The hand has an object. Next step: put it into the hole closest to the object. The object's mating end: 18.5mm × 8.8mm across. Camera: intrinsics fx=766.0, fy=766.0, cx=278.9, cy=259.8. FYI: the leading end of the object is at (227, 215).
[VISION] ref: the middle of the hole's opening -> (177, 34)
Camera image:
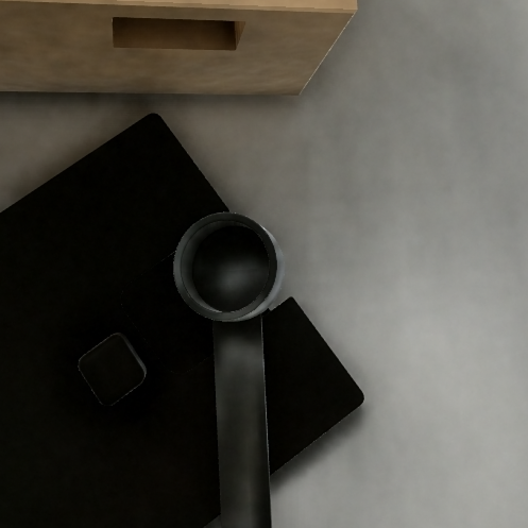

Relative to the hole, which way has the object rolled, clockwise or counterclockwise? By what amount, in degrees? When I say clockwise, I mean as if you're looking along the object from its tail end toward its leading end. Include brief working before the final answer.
Across its leading end, its midline runs from (200, 218) to (254, 213)
Matched to the hole, that would run from (199, 216) to (254, 215)
So it's rolled about 21° counterclockwise
Answer: Counterclockwise, 21°

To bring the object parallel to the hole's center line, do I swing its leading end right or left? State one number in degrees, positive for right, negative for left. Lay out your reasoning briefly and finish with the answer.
Leading end at (227, 215)
50 mm back along its center line: (243, 501)
If it were straight, that would be at (240, 501)
The difference has a component of 2.7 px right
At about 5.8 px/mm, that's 2.7 / 5.8 = 0.5 mm
Its tail end leans asin(0.5 / 50) = 1° that way, so its leading end points left
Answer: 1

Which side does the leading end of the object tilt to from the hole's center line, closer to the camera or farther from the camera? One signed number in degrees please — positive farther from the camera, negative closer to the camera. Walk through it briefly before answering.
Leading end at (227, 215)
50 mm back along its center line: (243, 501)
If it were straight, that would be at (240, 501)
The difference has a component of 0.3 px farther from the camera
At about 1.16 px/mm, that's 0.3 / 1.16 = 0.3 mm
Its tail end leans asin(0.3 / 50) = 0° that way
Answer: 0

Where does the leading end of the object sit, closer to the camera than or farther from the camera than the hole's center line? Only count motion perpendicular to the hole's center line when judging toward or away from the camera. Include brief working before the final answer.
Leading end at (227, 215), hole at (177, 34)
Gap along the axis ≈ 32.2 mm
Pushed straight in, it lands at (219, 43)
Its miss has a component of 9.4 px farther from the camera
Scale that way ≈ 2.22 px/mm
Offset = 9.4 / 2.22 = 4.2 mm
Answer: Farther

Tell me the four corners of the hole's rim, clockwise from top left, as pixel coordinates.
(111, 16), (246, 21), (235, 50), (112, 47)

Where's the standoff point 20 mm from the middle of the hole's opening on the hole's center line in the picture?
(182, 144)

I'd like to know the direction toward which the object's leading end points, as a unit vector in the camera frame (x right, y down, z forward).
[-0.06, -0.99, 0.10]
